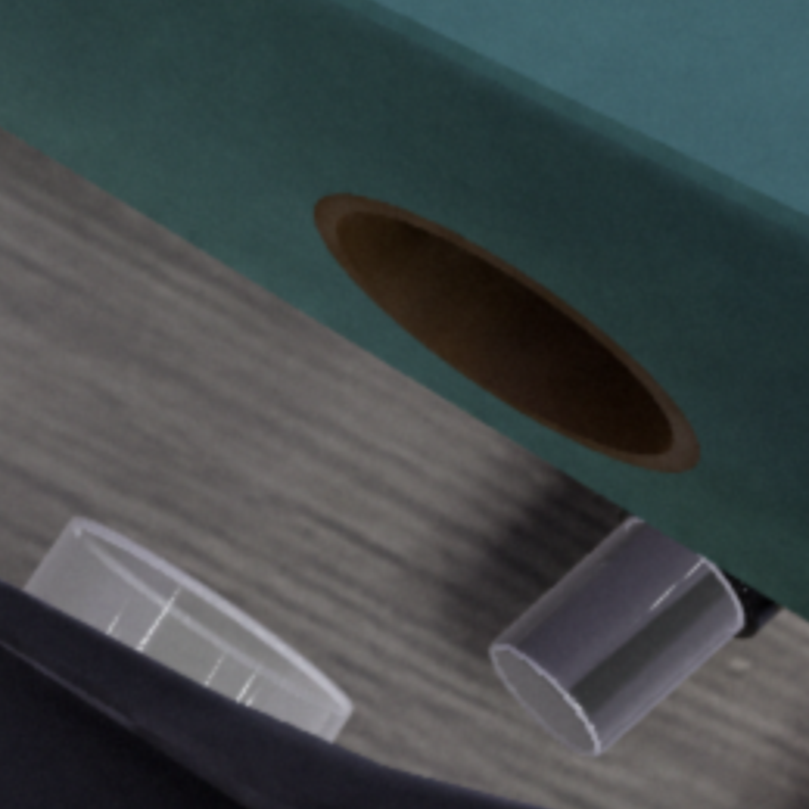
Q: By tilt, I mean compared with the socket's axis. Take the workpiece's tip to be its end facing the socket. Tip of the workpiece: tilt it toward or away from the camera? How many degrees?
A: Toward, 4°

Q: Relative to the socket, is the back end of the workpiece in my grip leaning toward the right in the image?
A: Yes

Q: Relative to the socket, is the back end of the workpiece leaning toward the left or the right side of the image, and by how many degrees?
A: Toward the right side, 3 degrees

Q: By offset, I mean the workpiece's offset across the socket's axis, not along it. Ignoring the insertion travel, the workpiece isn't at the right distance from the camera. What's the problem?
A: It's too far from the camera.

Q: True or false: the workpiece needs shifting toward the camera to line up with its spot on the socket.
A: True

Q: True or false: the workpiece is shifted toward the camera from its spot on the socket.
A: False

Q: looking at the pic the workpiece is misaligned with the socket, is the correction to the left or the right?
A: to the right
